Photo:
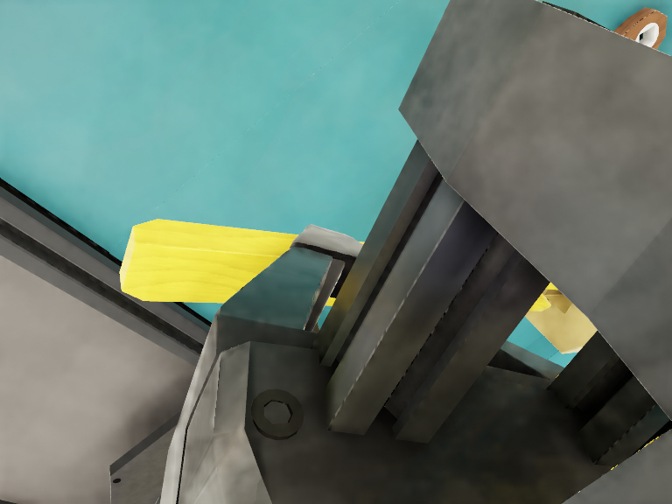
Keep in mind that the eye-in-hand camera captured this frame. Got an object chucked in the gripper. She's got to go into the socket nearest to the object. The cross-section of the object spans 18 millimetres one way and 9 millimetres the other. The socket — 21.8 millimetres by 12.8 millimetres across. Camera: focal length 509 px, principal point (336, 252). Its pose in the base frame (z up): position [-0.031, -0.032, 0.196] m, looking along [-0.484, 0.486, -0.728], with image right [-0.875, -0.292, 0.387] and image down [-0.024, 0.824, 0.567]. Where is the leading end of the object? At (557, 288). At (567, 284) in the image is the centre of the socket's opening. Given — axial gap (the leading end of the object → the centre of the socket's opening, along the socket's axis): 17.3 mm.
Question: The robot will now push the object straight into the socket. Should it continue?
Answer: Not yet. Swing the object's rear end 3° down in the image and 5° away from the camera, pivoting on its leading end. Roll it 10° counterclockwise, as seen from its rear end. Shift the object 1.4 mm up in the image and 8.5 mm away from the camera. Then push it straight in.

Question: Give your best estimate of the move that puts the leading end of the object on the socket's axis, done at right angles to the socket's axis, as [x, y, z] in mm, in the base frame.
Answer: [0.0, 4.2, -7.5]

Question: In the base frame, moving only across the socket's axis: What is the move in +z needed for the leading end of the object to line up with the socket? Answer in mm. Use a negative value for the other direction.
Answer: -7.5

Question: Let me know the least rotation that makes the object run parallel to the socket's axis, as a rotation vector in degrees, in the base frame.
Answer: [0, 2, 5]

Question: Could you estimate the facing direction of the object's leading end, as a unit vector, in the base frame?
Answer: [-1.00, 0.09, -0.03]

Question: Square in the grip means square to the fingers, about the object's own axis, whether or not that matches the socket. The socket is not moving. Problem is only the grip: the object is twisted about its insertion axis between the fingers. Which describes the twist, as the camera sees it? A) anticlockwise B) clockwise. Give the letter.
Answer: B

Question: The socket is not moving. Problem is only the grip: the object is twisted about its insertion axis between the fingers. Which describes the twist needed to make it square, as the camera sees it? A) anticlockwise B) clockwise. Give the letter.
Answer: A

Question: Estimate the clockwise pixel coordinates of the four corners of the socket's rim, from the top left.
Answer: (569, 255), (592, 273), (564, 314), (544, 295)

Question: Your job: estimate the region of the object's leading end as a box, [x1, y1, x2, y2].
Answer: [538, 267, 577, 308]

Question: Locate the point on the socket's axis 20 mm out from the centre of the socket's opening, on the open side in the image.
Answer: (534, 285)

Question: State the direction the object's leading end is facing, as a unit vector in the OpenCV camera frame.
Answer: [0.83, 0.08, 0.55]

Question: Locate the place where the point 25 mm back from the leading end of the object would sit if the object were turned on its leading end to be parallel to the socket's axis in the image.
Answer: (512, 289)

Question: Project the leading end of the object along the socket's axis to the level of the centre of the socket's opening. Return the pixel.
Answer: (585, 288)
